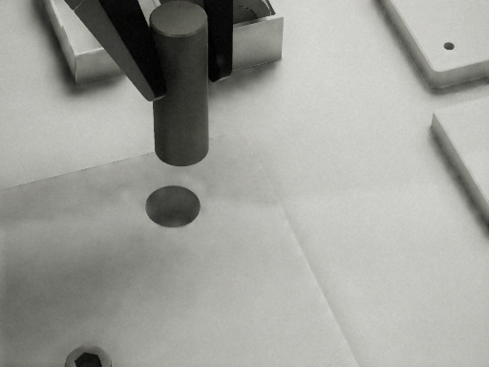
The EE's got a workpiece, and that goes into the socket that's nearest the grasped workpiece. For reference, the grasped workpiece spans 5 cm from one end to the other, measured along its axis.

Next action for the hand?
Swing the workpiece's upper end 4.7° toward the viewer, pivoting on its leading end. Shift the workpiece 2.9 mm to the left. Then guide it straight in.
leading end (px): [181, 149]
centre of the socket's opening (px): [172, 206]
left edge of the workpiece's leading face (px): [154, 149]
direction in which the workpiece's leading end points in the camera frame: [-0.01, 0.72, 0.69]
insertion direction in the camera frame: [-0.02, 0.66, 0.75]
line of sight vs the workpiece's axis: 47.2°
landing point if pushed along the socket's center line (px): [182, 206]
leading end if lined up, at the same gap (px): [171, 148]
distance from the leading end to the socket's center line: 2.9 mm
